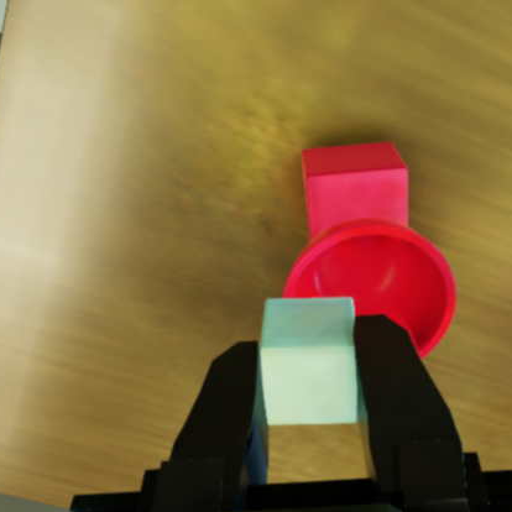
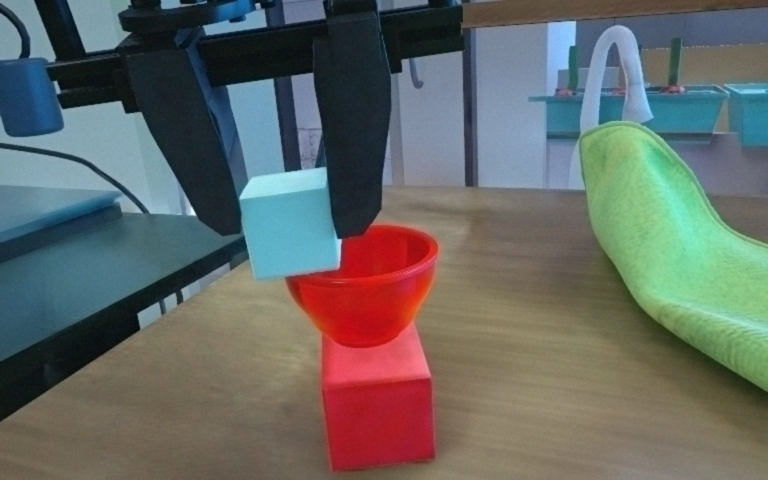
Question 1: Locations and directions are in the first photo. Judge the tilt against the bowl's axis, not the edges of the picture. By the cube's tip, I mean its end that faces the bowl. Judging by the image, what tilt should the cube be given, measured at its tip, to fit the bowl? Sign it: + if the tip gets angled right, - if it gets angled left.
-3.5°
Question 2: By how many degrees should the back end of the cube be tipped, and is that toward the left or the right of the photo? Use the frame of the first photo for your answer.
3.5°, toward the right.
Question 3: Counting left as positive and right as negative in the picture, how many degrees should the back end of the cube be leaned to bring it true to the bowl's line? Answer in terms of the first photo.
-3.5°
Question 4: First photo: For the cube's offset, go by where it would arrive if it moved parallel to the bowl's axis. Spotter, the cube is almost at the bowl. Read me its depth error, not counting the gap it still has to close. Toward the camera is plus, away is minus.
-4 mm
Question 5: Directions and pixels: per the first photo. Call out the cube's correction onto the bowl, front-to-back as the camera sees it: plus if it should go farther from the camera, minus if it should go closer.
-4 mm
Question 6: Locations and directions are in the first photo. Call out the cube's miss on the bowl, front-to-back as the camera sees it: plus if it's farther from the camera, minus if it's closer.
+4 mm
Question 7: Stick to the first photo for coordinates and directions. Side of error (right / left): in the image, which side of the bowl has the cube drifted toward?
Left
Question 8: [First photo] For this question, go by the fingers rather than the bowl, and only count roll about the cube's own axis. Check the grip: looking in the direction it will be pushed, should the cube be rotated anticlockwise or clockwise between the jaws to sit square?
It should be rotated anticlockwise between the jaws.
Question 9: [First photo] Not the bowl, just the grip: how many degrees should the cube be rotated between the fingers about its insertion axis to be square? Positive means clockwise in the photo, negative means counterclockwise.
-3.1°
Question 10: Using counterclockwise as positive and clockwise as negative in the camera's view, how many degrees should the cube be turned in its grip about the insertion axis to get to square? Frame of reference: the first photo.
+3.1°
